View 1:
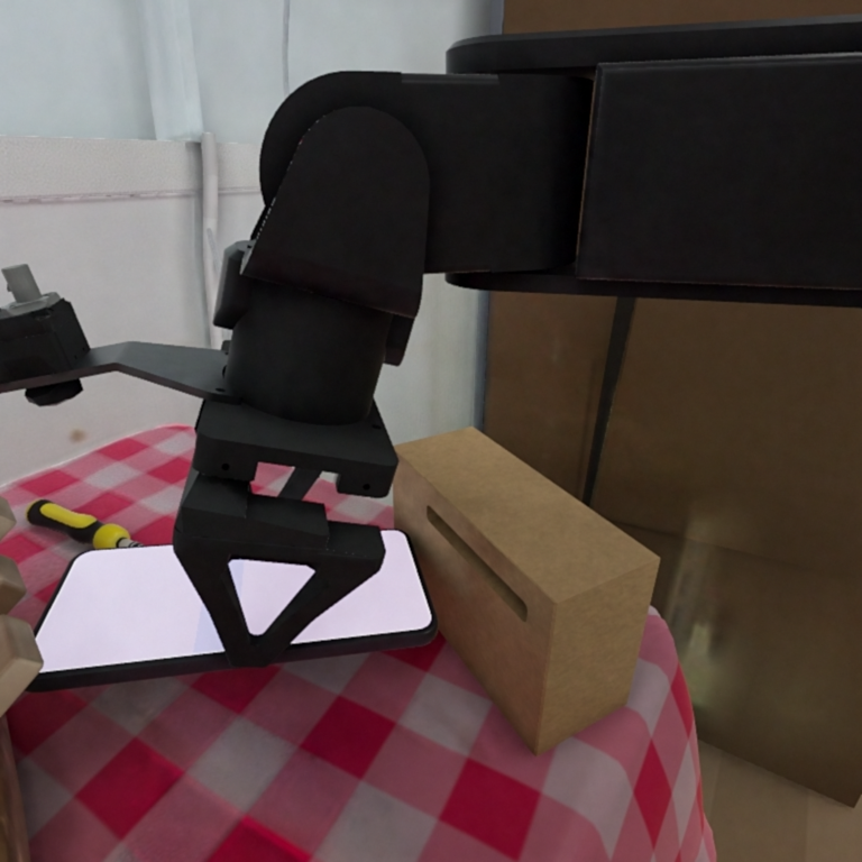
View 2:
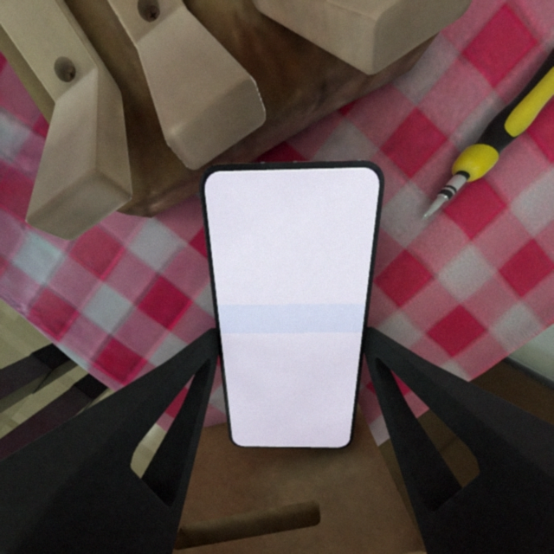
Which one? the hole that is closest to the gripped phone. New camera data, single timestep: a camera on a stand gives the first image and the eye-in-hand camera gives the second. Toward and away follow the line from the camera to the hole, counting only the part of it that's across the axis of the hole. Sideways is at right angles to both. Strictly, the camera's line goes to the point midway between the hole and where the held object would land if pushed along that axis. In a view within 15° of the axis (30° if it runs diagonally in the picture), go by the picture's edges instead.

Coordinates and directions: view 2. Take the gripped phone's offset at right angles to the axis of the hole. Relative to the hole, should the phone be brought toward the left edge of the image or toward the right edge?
It should be brought toward the left edge.

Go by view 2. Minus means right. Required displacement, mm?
38.6 mm

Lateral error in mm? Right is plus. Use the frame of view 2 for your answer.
38.6 mm

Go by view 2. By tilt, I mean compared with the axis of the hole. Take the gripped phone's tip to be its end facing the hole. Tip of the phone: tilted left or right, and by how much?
Left by 12°

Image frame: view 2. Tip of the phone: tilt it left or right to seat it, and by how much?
Right by 12°

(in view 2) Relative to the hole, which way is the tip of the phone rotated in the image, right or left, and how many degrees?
Left, 12 degrees

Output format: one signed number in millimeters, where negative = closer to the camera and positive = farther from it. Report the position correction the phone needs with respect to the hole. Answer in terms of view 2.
-14.1

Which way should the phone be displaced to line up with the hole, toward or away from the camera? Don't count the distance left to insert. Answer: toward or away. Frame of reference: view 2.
toward

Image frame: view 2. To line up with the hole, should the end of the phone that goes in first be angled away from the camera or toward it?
toward

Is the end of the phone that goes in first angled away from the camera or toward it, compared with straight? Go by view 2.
away

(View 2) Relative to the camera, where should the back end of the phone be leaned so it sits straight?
Away from the camera
